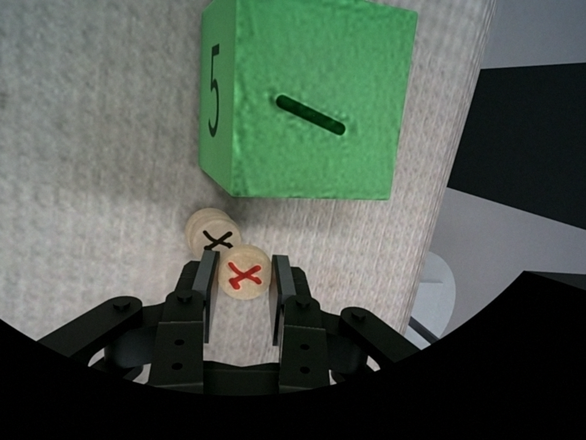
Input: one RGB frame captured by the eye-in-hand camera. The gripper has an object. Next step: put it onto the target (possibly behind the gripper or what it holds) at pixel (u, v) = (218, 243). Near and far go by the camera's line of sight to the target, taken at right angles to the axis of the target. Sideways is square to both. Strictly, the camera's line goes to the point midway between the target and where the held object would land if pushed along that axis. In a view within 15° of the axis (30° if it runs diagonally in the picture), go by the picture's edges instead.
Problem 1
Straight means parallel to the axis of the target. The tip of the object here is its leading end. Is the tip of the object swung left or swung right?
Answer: It's swung right.
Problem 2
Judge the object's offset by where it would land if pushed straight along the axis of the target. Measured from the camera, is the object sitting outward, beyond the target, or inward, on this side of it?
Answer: Outward
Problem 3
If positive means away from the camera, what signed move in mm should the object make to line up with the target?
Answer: -11.1 mm
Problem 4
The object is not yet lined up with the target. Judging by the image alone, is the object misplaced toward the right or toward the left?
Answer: Toward the right
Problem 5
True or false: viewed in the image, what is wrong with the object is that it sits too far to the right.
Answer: True
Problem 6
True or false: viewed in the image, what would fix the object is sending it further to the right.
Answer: False
